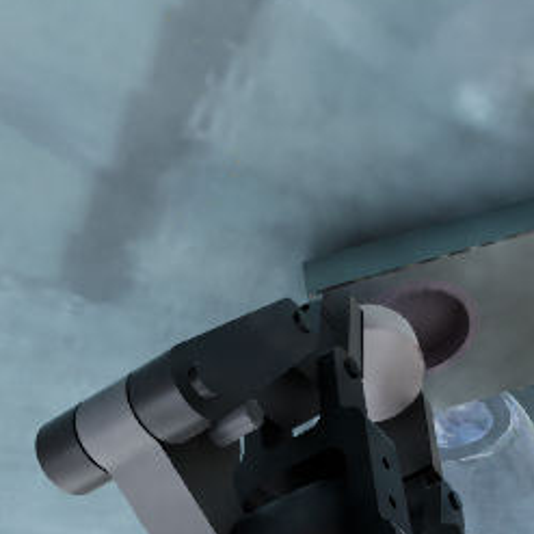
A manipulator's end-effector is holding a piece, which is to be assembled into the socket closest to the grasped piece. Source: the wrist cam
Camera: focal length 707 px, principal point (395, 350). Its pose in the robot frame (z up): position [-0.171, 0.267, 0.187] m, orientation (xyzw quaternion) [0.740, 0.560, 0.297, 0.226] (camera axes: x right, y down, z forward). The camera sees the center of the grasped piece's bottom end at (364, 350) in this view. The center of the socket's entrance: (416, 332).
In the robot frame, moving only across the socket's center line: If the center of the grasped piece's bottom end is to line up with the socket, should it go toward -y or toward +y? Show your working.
Move to the right ≈ 17.2 mm, along [0.00, 1.00, 0.00]
Move away from the viewer ≈ 12.8 mm, along [1.00, 0.00, 0.00]
y: 17.2 × 1.0 + 12.8 × 0.0 = 17.2 mm
So: +y
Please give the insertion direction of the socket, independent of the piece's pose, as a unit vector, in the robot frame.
[0.00, 0.00, -1.00]
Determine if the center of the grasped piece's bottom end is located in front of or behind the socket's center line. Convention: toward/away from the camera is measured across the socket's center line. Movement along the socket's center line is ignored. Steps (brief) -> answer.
Leading end at (364, 350), socket at (416, 332)
Gap along the axis ≈ 15.3 mm
Pushed straight in, it lands at (356, 318)
Its miss has a component of 29.7 px toward the viewer
Scale that way ≈ 2.32 px/mm
Offset = 29.7 / 2.32 = 12.8 mm
So: In front
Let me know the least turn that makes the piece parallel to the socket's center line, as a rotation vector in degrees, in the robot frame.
[1, 15, 0]
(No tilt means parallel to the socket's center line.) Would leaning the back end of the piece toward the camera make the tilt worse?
Yes
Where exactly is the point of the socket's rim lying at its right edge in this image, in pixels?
(469, 318)
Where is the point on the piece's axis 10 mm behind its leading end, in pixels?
(368, 366)
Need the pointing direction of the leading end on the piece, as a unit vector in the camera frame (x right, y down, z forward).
[-0.14, -0.46, 0.87]
